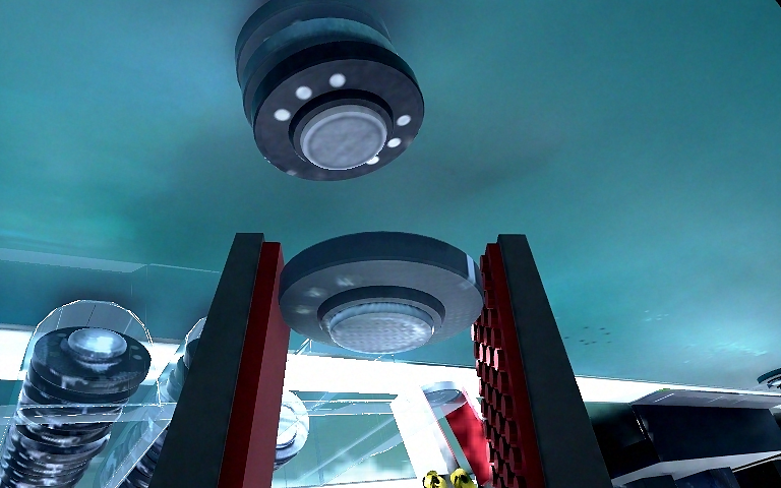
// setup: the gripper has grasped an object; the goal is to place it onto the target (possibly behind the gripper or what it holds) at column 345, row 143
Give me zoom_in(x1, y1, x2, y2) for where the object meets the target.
zoom_in(230, 50, 590, 410)
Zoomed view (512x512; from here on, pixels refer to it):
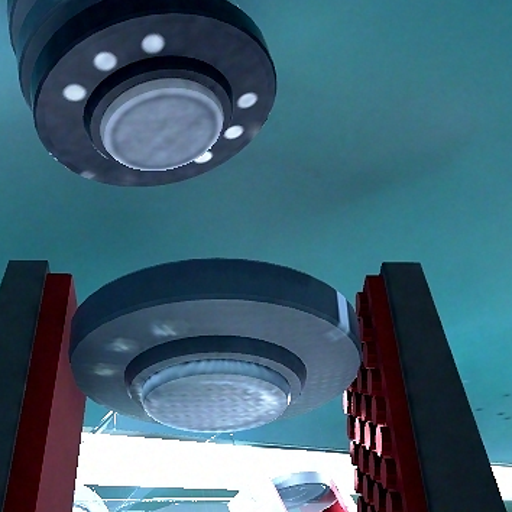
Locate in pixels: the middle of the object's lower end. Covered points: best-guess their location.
(214, 335)
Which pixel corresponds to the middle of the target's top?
(164, 133)
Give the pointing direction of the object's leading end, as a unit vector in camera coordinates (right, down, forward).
[-0.02, -0.84, 0.54]
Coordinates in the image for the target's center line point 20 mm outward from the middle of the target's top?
(192, 245)
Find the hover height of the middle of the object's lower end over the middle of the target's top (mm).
32.8 mm
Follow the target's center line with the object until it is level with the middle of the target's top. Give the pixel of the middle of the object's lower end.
(167, 141)
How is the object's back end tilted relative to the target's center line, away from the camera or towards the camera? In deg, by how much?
Towards, 2°
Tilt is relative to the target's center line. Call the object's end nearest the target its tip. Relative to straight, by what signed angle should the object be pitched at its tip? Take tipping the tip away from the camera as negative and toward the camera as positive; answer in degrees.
+2°
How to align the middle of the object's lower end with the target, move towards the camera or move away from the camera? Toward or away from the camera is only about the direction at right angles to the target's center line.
Towards
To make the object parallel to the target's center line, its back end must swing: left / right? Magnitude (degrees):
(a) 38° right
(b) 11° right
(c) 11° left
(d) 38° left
b
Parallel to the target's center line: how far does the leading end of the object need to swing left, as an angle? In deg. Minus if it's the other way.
+11
